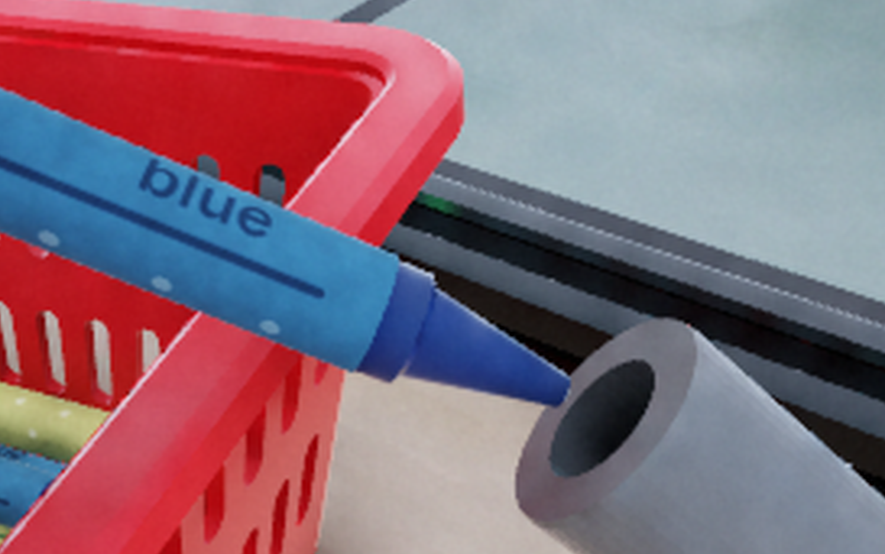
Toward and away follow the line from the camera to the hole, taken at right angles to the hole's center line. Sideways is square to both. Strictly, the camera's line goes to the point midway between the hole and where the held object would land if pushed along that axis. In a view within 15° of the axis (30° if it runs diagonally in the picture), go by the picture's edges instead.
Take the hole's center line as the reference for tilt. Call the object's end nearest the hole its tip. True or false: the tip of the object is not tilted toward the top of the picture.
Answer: False
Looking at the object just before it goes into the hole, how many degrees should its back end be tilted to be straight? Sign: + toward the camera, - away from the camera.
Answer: +7.1°
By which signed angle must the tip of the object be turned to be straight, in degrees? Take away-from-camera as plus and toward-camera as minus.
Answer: +7.1°
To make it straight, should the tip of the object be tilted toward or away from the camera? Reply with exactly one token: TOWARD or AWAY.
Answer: AWAY
